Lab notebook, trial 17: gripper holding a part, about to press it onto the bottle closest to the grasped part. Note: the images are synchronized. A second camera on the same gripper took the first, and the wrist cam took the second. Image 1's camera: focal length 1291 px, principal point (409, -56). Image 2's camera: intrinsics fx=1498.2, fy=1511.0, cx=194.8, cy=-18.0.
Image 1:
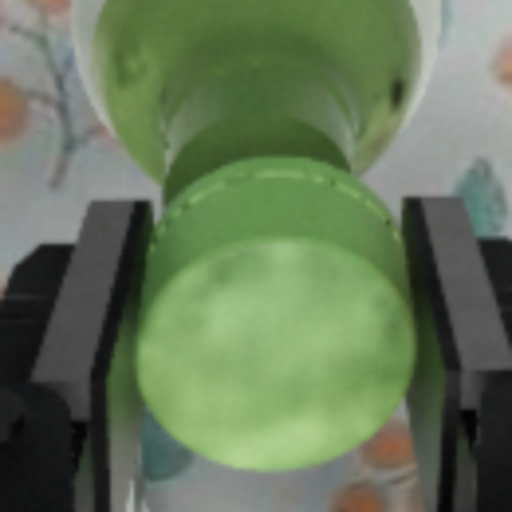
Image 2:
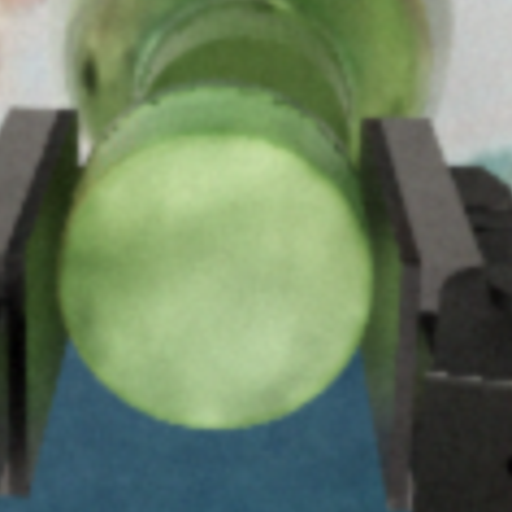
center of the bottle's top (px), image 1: (260, 199)
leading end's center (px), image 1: (276, 270)
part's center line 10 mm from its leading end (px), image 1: (277, 322)
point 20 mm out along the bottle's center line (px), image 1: (261, 289)
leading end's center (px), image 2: (218, 220)
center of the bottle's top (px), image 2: (240, 143)
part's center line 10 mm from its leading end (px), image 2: (216, 257)
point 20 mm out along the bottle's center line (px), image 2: (236, 203)
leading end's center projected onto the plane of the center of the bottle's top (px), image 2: (224, 161)
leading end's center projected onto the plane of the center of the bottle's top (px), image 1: (274, 184)
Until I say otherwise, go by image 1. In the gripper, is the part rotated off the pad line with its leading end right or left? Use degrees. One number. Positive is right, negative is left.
-0.4
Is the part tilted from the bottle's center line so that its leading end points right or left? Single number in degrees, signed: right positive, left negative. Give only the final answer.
0.8
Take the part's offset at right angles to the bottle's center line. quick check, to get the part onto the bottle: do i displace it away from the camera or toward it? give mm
away from the camera, 2.1 mm
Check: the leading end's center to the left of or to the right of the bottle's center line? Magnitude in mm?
1.9 mm right
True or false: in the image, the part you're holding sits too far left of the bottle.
False
